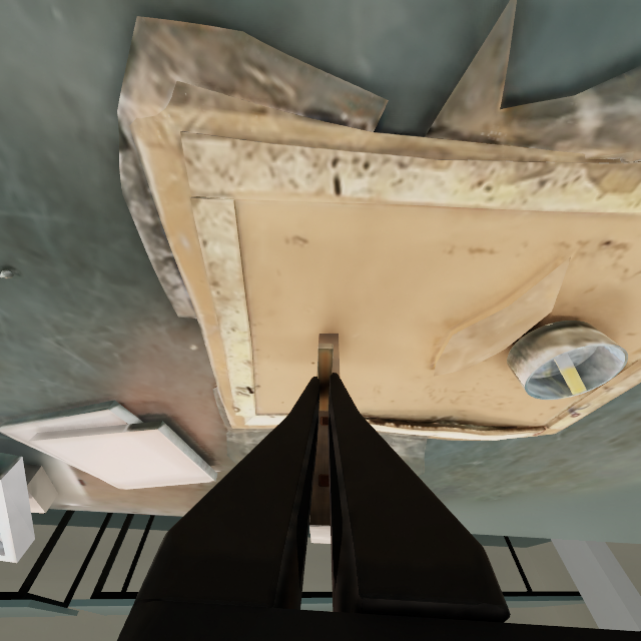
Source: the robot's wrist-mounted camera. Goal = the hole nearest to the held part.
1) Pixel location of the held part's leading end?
x=323, y=408
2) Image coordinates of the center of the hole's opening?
x=328, y=420
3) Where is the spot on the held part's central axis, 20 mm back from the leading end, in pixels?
x=324, y=383
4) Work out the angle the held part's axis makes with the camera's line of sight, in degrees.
30°
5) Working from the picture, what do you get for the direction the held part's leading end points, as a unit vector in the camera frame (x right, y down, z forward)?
[-0.01, 0.75, 0.66]
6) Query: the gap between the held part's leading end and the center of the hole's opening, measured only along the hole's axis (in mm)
2.7 mm
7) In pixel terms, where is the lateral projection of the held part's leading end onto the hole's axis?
x=328, y=417
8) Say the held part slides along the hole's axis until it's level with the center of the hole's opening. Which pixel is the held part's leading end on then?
x=323, y=411
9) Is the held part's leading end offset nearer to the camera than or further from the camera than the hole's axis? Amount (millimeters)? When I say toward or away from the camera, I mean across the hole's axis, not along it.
Further, 4.7 mm
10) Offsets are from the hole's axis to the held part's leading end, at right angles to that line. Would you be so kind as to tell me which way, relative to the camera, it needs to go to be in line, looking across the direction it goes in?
Toward the camera
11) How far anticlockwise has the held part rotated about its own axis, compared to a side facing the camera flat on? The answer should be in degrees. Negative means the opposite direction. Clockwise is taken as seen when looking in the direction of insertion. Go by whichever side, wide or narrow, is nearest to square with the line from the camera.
1
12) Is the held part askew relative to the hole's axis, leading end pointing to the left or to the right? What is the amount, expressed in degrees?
Left, 1°
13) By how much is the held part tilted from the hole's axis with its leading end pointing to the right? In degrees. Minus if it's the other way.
-1
